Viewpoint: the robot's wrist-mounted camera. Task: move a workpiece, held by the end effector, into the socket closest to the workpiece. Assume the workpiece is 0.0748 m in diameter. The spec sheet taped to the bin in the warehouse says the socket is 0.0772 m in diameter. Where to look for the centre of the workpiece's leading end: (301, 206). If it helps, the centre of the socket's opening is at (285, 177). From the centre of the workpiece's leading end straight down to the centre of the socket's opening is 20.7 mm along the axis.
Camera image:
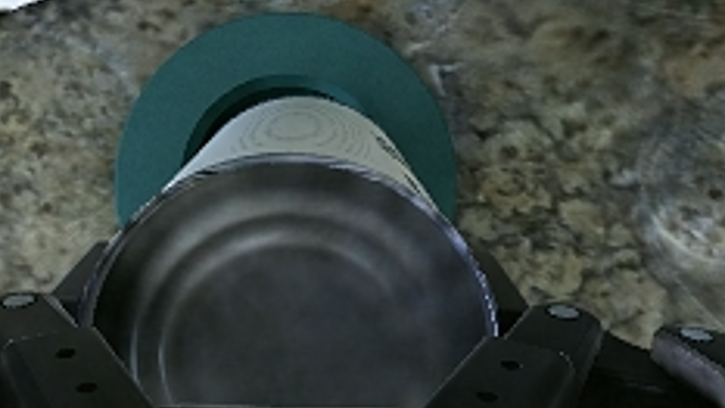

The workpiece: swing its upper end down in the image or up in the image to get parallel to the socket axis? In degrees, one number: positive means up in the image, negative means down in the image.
15

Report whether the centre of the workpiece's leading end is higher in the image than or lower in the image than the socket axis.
Lower

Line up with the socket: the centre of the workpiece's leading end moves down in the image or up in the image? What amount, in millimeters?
Up, 10.7 mm

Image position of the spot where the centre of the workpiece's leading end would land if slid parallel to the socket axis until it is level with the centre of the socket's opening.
(301, 207)

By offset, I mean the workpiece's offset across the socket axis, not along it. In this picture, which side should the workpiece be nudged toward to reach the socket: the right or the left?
It should be nudged toward the left.

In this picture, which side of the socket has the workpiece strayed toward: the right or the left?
It has strayed toward the right.

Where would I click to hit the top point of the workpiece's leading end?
(300, 94)

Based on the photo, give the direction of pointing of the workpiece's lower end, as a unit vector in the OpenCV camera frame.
[0.00, -0.12, 0.99]

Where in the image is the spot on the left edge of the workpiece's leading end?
(189, 206)

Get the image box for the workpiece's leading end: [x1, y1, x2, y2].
[189, 94, 413, 313]

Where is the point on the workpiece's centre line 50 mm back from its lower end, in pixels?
(297, 254)
